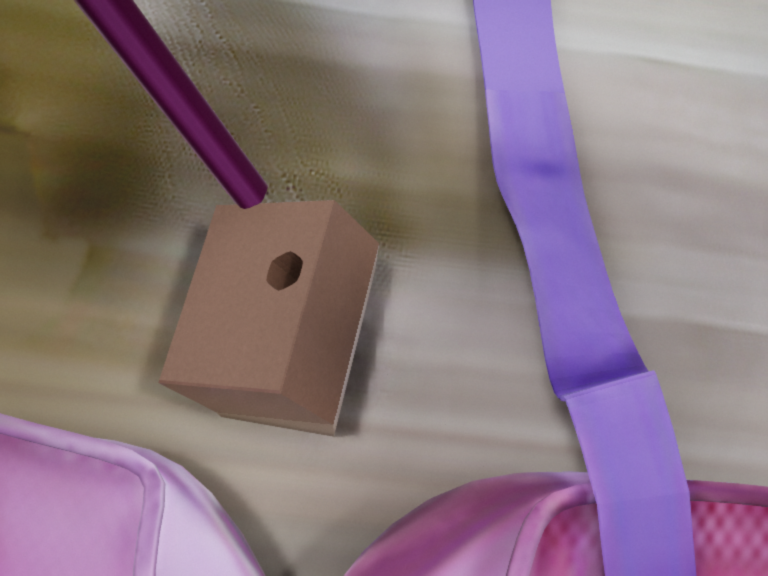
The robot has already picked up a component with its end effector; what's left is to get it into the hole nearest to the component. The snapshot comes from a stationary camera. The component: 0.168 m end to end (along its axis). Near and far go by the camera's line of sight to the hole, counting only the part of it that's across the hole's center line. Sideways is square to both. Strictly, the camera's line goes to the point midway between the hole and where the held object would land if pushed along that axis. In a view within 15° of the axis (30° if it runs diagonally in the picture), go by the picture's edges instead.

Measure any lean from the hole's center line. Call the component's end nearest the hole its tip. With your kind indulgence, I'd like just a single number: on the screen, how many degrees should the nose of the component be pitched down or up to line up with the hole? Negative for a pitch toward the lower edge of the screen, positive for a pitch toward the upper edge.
+9°
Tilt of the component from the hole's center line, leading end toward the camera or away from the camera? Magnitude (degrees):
2° away
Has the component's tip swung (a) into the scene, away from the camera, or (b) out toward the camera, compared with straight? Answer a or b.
a
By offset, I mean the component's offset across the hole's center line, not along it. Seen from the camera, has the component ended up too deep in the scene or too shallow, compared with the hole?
Too shallow
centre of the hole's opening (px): [284, 270]
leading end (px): [251, 194]
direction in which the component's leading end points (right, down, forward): [0.34, 0.52, 0.78]
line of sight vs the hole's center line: 44°
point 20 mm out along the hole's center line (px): [234, 231]
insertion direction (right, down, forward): [0.46, 0.42, 0.78]
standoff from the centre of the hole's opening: 25 mm
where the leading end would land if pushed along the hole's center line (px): [312, 246]
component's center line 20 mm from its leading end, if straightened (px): [193, 144]
